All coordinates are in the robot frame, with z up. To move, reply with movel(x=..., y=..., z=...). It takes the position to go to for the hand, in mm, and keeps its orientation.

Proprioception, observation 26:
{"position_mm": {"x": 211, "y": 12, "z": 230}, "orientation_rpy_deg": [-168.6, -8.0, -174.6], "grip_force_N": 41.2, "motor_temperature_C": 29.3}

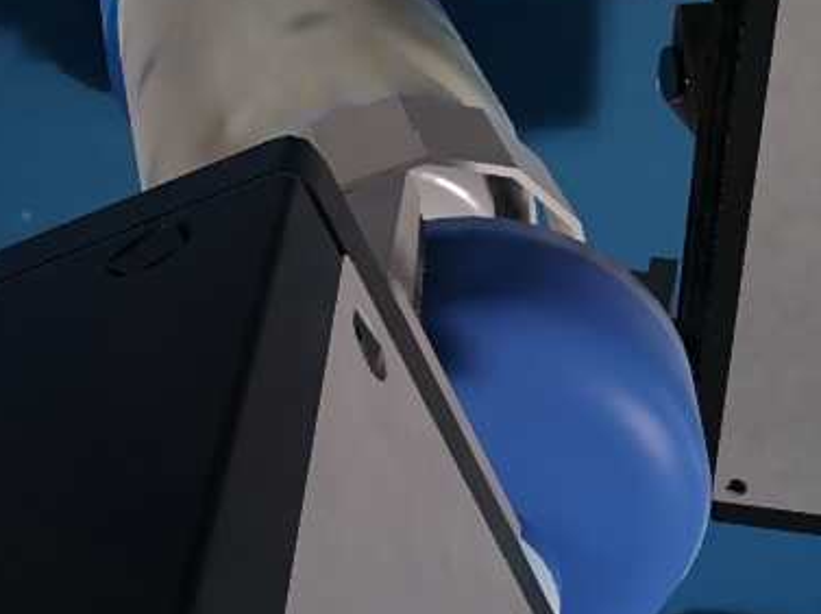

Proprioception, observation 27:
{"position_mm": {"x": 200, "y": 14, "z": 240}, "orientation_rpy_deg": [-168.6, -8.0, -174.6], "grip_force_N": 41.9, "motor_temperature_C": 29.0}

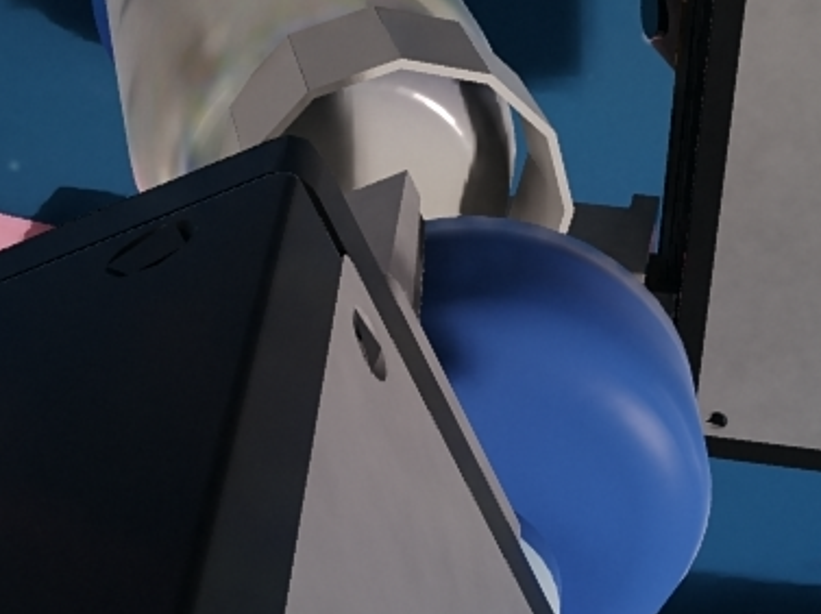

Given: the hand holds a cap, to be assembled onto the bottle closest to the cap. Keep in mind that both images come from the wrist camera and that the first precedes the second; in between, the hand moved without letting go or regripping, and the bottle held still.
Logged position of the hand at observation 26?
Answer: {"x": 211, "y": 12, "z": 230}
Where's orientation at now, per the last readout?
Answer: [-168.6, -8.0, -174.6]
